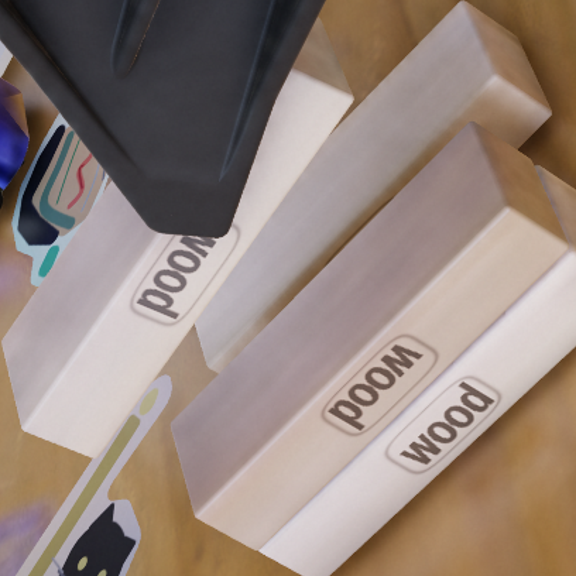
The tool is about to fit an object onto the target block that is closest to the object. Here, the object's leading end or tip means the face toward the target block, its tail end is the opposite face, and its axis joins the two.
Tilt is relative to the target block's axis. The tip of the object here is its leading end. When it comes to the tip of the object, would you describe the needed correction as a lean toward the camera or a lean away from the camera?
Away

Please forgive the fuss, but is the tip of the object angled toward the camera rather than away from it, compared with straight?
Yes

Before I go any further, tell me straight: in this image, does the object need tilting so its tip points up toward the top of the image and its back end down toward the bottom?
No

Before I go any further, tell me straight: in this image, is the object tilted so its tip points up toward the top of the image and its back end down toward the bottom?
Yes

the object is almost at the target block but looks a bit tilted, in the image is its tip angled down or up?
its tip is angled up.

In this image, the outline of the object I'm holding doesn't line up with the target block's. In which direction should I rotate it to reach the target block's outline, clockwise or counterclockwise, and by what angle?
Clockwise, 2°.

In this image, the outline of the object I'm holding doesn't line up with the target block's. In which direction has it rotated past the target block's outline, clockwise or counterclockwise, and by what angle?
Counterclockwise, 2°.
